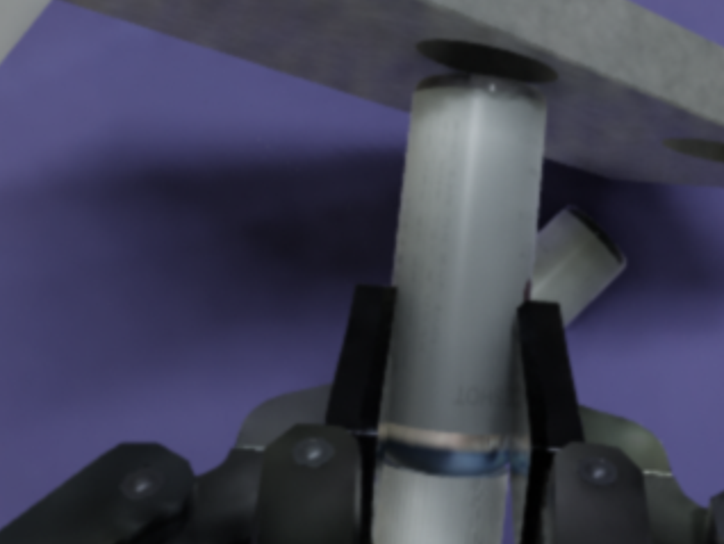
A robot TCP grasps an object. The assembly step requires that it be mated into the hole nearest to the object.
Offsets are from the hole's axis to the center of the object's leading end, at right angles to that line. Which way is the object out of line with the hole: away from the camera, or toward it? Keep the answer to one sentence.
It is out of line away from the camera.
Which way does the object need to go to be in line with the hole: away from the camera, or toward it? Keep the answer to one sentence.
It needs to go toward the camera.
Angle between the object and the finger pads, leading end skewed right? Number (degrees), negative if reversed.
+2.0
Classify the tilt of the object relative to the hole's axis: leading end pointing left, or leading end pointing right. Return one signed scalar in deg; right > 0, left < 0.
-6.7
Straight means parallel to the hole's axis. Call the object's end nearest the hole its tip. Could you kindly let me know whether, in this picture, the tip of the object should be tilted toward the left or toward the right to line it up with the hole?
The tip should be tilted toward the right.
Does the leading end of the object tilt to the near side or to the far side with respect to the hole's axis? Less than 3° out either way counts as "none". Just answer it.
none
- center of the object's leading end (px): [481, 86]
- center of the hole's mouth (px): [486, 62]
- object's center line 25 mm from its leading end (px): [467, 226]
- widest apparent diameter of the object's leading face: 130 px
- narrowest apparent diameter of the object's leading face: 27 px
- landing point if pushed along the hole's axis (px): [484, 70]
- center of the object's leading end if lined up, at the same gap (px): [482, 79]
